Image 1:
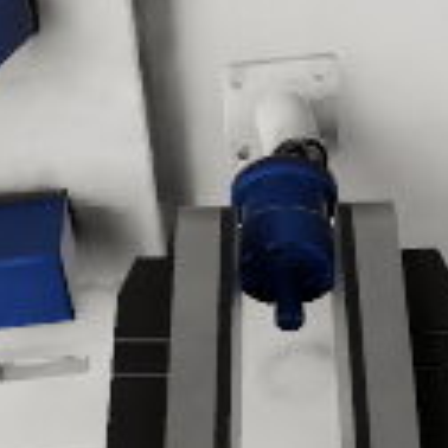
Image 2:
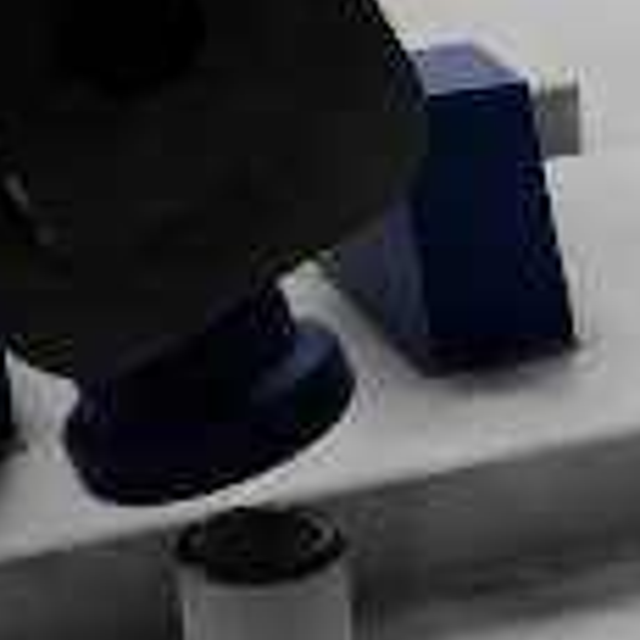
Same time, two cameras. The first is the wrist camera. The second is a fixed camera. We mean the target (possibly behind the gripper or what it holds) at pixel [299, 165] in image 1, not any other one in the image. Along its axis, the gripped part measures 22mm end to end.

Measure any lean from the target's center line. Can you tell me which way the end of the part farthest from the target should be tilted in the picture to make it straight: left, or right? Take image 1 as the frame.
Right

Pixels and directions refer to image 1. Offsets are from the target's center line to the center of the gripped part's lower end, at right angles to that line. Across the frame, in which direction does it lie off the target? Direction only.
left

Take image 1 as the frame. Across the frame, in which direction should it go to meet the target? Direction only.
right

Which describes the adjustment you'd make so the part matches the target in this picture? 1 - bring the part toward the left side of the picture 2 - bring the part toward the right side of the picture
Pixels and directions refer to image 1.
2

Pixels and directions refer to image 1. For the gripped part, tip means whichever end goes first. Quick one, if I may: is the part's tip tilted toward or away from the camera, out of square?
Toward
